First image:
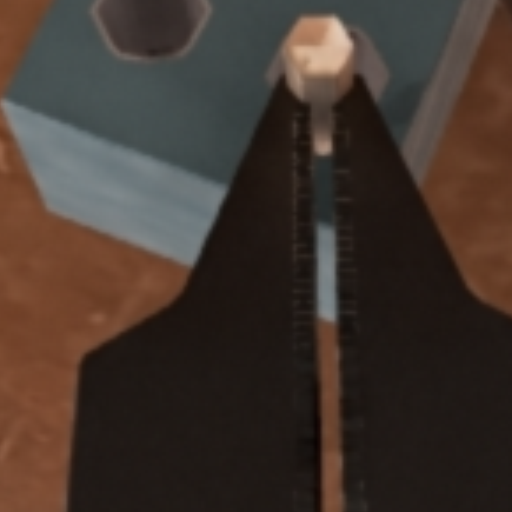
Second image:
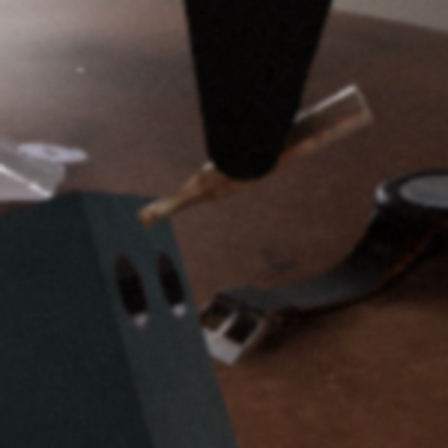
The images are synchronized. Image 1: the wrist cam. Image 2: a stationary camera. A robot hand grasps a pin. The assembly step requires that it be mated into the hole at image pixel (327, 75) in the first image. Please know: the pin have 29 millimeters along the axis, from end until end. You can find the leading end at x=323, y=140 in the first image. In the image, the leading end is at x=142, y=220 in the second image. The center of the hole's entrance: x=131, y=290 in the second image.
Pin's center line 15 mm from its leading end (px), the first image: x=321, y=96
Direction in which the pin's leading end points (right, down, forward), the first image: [-0.02, 0.22, 0.97]
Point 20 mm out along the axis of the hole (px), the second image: x=291, y=240
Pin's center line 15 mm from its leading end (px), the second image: x=254, y=161
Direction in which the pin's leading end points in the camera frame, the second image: [-0.84, 0.46, 0.29]
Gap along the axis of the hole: 4.6 mm
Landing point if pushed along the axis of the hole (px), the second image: x=107, y=232
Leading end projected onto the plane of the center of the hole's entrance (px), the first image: x=324, y=161

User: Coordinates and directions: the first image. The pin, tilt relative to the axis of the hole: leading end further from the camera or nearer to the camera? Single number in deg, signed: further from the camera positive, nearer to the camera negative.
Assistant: 9.5

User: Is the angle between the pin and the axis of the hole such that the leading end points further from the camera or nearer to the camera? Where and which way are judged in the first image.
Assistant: Further

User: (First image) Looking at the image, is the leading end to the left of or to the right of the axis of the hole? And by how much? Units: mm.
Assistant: Left, 0.5 mm

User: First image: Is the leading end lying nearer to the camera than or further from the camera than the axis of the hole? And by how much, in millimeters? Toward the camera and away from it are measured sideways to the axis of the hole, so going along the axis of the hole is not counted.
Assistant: Nearer, 7.7 mm

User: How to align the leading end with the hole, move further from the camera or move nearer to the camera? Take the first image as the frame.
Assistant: Further
